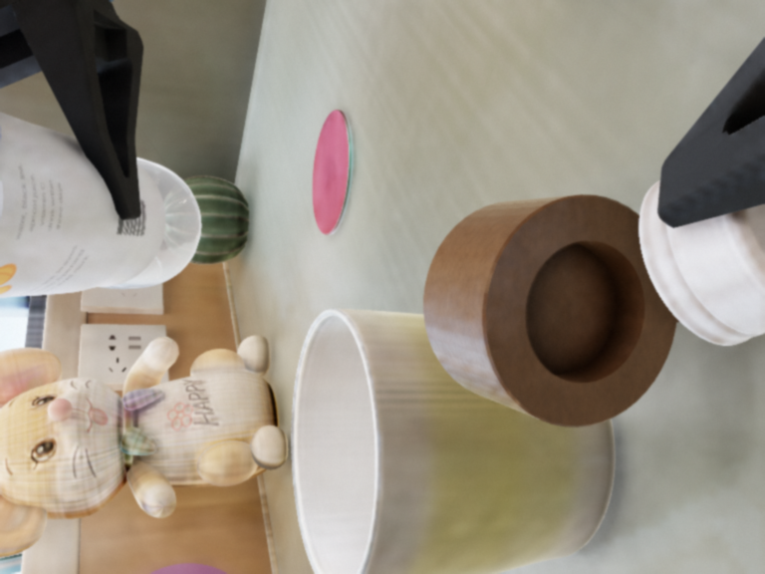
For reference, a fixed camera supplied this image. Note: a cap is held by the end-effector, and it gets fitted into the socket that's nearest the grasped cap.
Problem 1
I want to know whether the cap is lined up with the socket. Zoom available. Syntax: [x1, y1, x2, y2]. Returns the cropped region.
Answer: [325, 0, 765, 440]
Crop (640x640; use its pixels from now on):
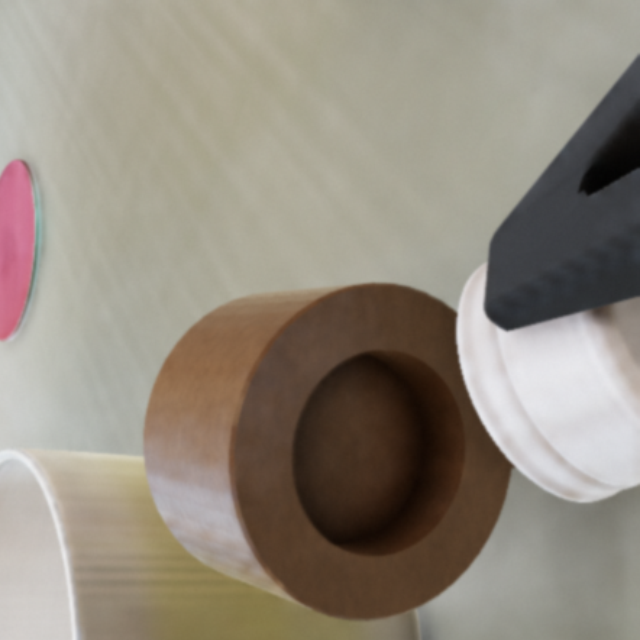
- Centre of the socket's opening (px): [381, 453]
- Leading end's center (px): [547, 377]
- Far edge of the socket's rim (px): [464, 460]
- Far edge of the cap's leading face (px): [628, 394]
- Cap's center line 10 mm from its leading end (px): [621, 346]
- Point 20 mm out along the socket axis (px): [470, 467]
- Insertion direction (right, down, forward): [-0.36, -0.06, 0.93]
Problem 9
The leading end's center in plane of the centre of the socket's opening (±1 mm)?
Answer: No
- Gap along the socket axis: 37.2 mm
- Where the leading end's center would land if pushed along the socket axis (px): [363, 370]
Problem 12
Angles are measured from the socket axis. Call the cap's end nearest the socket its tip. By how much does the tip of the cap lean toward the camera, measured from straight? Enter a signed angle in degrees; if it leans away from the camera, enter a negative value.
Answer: 9°
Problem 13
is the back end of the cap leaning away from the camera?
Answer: yes
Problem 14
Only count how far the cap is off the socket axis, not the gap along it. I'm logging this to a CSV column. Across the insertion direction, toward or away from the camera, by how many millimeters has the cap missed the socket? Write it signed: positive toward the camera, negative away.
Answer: 4.9
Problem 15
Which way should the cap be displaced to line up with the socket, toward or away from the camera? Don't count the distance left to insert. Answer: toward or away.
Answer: away
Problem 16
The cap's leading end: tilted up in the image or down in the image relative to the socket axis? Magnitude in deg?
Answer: Down, 22°
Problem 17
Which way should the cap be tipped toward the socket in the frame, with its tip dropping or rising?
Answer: rising
